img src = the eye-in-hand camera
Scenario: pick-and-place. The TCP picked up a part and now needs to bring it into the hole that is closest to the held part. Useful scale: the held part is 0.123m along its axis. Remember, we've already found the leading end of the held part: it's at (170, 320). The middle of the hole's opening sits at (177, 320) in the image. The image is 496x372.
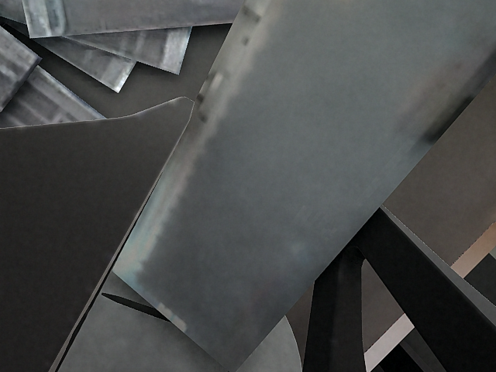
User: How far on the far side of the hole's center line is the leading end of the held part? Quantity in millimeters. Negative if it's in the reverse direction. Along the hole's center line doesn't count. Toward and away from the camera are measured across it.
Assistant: -4.2

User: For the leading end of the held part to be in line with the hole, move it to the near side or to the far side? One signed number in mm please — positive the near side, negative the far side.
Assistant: -4.2

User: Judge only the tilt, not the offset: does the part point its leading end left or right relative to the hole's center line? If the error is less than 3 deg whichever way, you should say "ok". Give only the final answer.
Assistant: ok

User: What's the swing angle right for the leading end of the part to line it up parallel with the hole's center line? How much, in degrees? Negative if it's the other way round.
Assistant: 0

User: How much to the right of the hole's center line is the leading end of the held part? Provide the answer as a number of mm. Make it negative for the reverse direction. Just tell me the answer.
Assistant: -1.6

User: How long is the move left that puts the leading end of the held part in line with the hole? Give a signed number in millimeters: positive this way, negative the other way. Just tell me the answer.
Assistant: -1.6
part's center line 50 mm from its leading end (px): (251, 197)
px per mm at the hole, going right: 3.2
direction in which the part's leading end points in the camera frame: [-0.48, 0.75, 0.45]
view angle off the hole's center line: 42 deg
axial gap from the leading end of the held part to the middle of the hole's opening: 3.1 mm
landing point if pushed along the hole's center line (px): (166, 326)
